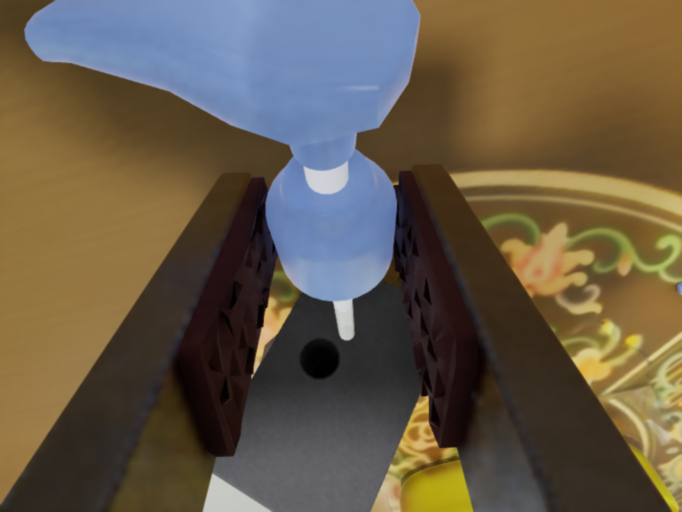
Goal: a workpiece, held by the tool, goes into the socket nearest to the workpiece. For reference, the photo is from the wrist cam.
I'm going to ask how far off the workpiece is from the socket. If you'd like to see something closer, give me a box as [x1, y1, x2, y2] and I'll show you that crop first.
[270, 250, 440, 420]
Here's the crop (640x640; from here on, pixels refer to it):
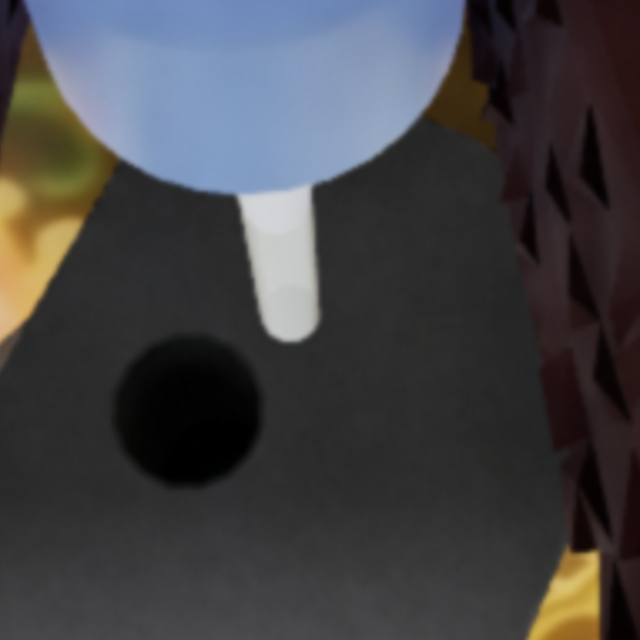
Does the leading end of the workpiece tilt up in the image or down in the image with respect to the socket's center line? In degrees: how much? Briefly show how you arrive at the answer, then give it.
Leading end at (290, 313)
50 mm back along its center line: (258, 57)
If it were straight, that would be at (261, 87)
The difference has a component of 29.6 px up in the image
At about 17.71 px/mm, that's 29.6 / 17.71 = 1.7 mm
Its tail end leans asin(1.7 / 50) = 2° that way, so its leading end points down in the image
Final answer: Down, 2 degrees
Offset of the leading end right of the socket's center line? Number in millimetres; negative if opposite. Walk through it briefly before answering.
Leading end at (290, 313), socket at (187, 409)
Gap along the axis ≈ 3.7 mm
Pushed straight in, it lands at (291, 323)
Its miss has a component of 103.1 px right
Scale that way ≈ 12.09 px/mm
Offset = 103.1 / 12.09 = 8.5 mm
Final answer: 8.5
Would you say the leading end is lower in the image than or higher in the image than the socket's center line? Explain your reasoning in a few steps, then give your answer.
Leading end at (290, 313), socket at (187, 409)
Gap along the axis ≈ 3.7 mm
Pushed straight in, it lands at (291, 323)
Its miss has a component of 85.4 px up in the image
Scale that way ≈ 12.15 px/mm
Offset = 85.4 / 12.15 = 7.0 mm
Final answer: Higher
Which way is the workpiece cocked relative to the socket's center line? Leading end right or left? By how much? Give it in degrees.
0 degrees
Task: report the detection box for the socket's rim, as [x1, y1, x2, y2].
[116, 338, 259, 483]
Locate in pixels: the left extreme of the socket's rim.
(115, 410)
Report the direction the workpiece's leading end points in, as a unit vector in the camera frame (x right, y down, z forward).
[0.05, 0.43, 0.90]
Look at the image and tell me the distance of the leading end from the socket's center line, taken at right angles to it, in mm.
11.1 mm
